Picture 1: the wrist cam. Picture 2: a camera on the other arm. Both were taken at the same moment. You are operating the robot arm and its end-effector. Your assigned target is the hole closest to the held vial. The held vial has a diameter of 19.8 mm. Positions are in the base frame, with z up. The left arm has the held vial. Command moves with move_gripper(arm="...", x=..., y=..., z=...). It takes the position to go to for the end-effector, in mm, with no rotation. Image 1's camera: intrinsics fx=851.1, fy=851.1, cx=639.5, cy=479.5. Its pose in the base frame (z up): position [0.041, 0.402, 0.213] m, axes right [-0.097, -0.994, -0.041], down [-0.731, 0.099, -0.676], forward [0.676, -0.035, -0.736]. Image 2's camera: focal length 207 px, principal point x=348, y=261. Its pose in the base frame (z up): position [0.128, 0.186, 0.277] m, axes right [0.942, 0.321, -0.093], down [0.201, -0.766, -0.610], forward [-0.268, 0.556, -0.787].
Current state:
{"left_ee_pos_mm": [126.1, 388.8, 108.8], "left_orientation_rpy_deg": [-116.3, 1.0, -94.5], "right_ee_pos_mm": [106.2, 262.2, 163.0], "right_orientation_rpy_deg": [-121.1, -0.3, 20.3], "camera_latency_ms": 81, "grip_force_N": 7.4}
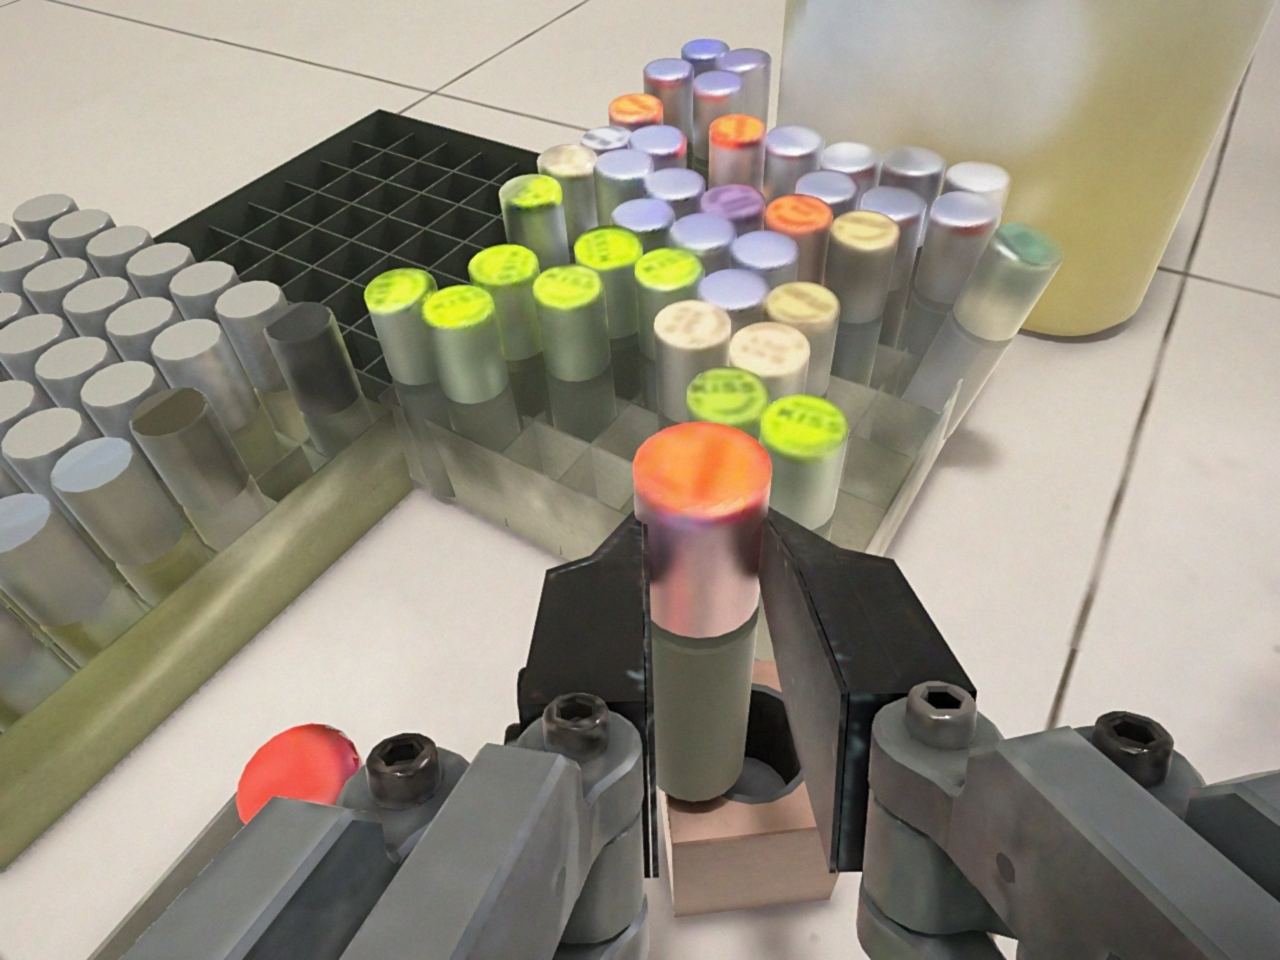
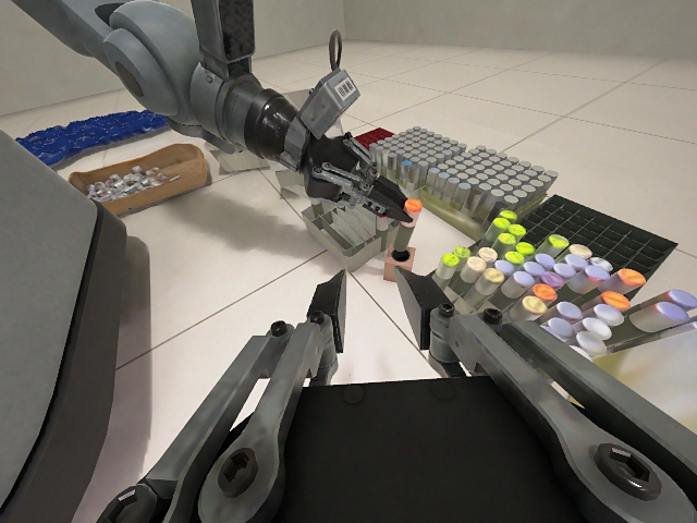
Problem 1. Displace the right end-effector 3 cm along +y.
move_gripper(arm="right", x=106.2, y=292.2, z=163.0)
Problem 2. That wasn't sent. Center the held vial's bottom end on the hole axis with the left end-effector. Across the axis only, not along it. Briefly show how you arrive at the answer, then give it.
Now at [126.1, 388.8, 108.8]
Move by [3.9, -12.2, 0.0]
x: 126.1 + 3.9 = 130.0
y: 388.8 - 12.2 = 376.6
z: 108.8 + 0.0 = 108.8
Final answer: move_gripper(arm="left", x=130.0, y=376.6, z=108.8)
